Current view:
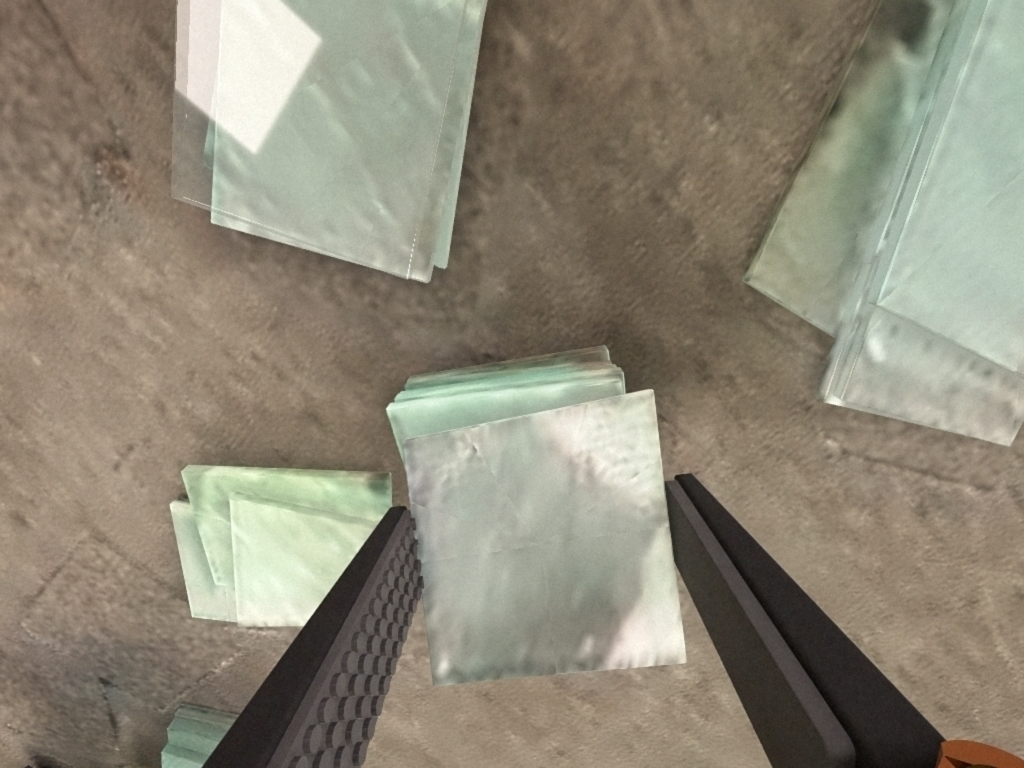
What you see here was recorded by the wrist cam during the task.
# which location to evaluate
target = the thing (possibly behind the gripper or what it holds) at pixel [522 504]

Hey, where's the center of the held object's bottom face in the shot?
(540, 536)

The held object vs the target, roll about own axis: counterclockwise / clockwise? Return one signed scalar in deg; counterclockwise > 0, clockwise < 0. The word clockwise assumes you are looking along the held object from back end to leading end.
-1

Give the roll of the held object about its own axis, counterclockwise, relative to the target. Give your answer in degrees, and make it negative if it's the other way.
-1

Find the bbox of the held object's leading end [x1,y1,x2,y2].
[403, 391, 685, 678]

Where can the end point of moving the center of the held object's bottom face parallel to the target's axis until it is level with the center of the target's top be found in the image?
(539, 504)

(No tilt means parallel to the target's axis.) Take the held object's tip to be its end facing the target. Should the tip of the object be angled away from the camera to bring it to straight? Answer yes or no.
no

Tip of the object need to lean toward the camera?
Yes

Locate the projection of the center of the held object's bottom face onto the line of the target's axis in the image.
(522, 537)

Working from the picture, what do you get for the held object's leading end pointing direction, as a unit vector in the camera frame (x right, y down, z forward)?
[0.08, 0.00, 1.00]

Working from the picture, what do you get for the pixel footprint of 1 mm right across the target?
3.5

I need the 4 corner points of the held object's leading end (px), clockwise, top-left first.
(403, 422), (650, 391), (685, 659), (436, 678)

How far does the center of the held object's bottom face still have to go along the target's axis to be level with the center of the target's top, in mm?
13 mm

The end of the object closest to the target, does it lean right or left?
It leans right.

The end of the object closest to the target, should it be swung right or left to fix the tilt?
It should be swung left.

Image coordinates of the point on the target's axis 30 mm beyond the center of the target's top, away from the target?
(522, 588)
